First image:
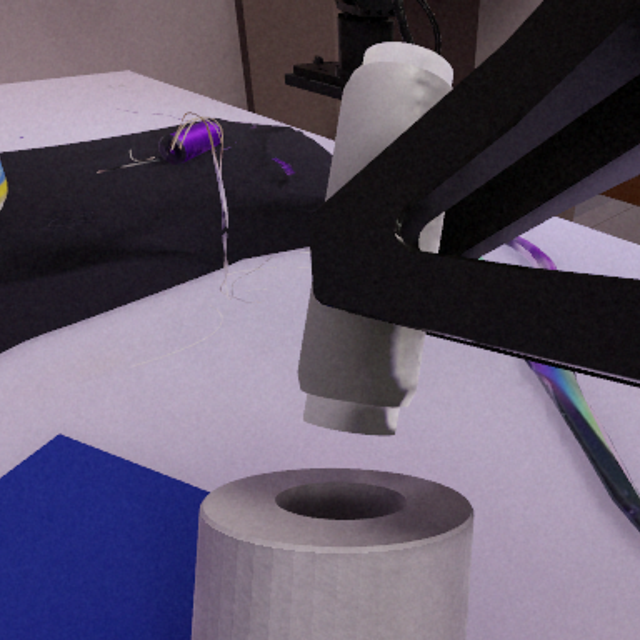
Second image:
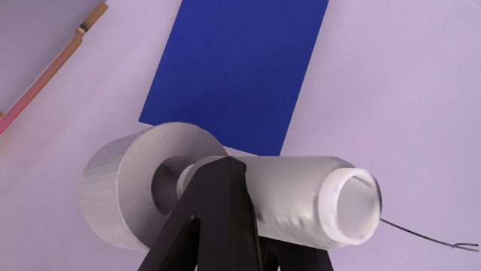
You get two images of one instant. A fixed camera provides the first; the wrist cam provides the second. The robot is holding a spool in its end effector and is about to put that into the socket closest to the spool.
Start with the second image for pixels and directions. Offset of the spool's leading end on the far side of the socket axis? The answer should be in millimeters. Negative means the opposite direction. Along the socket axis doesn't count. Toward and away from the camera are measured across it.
-0.4
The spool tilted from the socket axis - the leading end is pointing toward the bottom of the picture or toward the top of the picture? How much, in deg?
5 degrees up
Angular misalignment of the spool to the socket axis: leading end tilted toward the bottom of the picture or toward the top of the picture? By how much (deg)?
5 degrees up
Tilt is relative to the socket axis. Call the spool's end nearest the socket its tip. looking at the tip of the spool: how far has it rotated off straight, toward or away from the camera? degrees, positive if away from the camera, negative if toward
-2°
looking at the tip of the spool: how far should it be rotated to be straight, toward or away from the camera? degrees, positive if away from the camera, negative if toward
+2°
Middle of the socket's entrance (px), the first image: (342, 499)
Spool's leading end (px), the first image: (349, 426)
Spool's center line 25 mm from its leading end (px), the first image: (375, 268)
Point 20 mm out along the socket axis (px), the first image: (350, 370)
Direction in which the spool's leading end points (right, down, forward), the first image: [-0.16, 0.99, -0.05]
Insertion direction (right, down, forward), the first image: [-0.06, 1.00, 0.00]
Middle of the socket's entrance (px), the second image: (181, 188)
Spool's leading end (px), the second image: (198, 188)
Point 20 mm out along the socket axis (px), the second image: (214, 185)
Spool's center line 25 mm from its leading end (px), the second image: (251, 194)
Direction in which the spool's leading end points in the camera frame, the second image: [-0.59, 0.03, 0.81]
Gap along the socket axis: 11.3 mm
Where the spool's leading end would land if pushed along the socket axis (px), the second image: (180, 189)
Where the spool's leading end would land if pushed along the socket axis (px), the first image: (344, 499)
